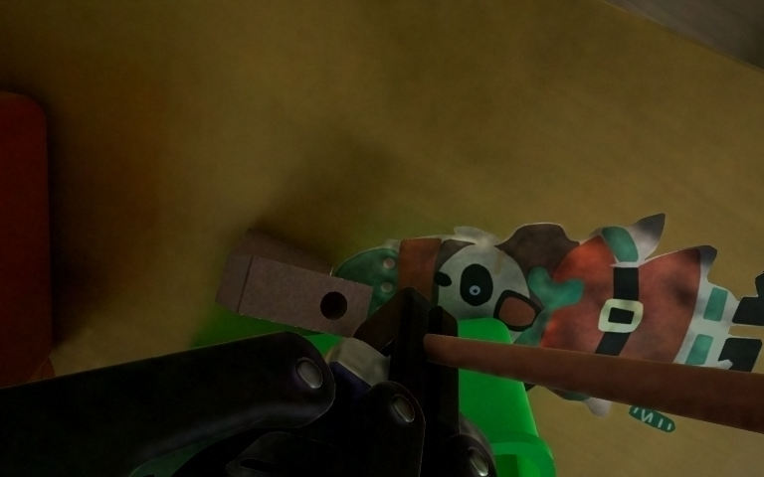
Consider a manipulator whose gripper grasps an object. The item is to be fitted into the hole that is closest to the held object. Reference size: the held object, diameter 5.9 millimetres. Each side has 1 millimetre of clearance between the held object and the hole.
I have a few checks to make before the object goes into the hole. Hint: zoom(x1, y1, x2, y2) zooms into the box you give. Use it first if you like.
zoom(280, 250, 440, 410)
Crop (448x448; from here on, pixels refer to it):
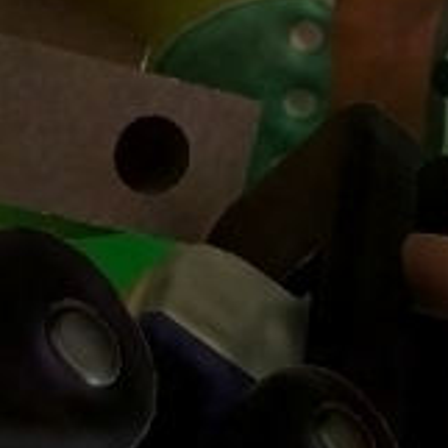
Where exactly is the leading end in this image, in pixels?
(224, 240)
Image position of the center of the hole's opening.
(152, 155)
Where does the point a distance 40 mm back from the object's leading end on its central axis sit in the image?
(412, 271)
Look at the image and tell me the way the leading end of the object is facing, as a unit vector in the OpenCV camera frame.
[-0.40, 0.09, 0.91]
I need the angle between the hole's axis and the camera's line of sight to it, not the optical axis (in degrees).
18.9 degrees
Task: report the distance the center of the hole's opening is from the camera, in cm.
16.4 cm
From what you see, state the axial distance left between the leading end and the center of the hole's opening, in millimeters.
2.5 mm
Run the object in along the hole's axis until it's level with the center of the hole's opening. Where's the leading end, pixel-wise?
(215, 236)
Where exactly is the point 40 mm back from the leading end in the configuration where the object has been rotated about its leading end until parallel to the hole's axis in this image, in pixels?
(410, 304)
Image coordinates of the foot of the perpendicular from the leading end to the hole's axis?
(160, 157)
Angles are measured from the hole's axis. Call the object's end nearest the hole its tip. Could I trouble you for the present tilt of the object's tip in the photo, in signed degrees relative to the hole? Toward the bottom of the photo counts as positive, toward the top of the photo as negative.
+3.5°
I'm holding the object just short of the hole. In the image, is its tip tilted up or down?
Down
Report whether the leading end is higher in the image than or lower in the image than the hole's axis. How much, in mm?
lower, 6.0 mm
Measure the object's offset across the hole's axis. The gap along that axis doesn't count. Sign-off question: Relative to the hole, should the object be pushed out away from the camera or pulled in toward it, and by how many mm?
In toward the camera, 9.0 mm
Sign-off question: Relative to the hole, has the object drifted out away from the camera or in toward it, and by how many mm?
Out away from the camera, 9.0 mm
